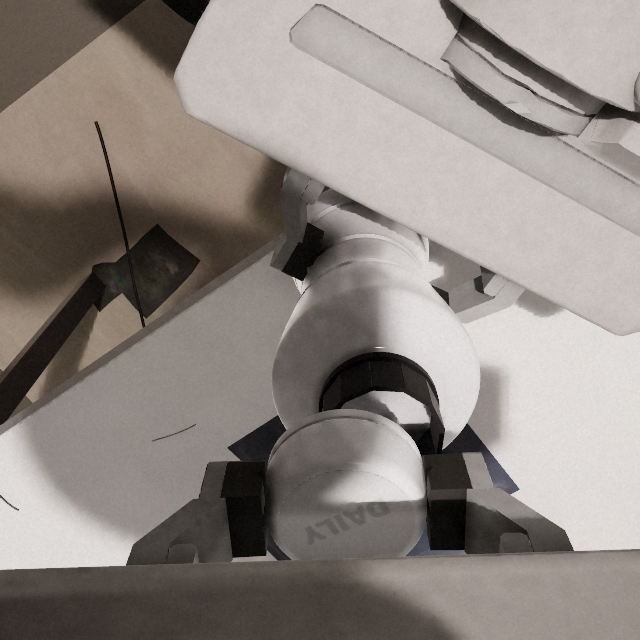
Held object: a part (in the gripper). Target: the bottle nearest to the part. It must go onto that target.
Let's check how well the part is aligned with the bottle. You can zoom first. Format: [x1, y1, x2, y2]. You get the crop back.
[180, 280, 540, 640]
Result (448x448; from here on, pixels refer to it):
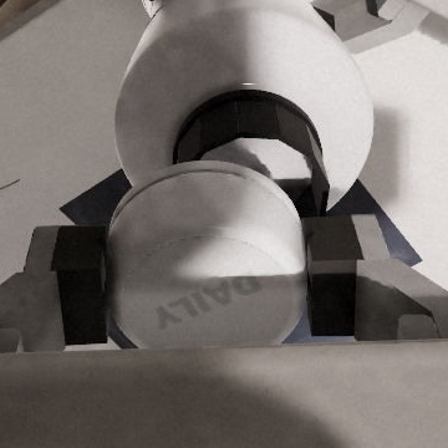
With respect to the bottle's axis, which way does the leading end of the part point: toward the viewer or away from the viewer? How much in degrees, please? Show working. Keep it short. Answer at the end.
If it were straight, the part would be seen about 36° from end-on
It's seen about 40° from end-on
Its tail end leans 40 - 36 = 4° away from the viewer, so its leading end points toward the viewer
So: Toward, 4°
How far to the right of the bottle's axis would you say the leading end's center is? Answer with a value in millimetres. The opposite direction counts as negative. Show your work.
Leading end at (205, 238), bottle at (252, 199)
Gap along the axis ≈ 14.4 mm
Pushed straight on, it lands at (203, 199)
Its miss has a component of 48.6 px to the left
Scale that way ≈ 4.5 px/mm
Offset = 48.6 / 4.5 = 10.8 mm
So: -10.8
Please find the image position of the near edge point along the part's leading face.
(197, 159)
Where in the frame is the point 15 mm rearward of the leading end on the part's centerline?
(207, 289)
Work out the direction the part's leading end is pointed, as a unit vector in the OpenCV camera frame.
[0.01, -0.47, 0.88]
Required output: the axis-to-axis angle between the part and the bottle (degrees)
4°
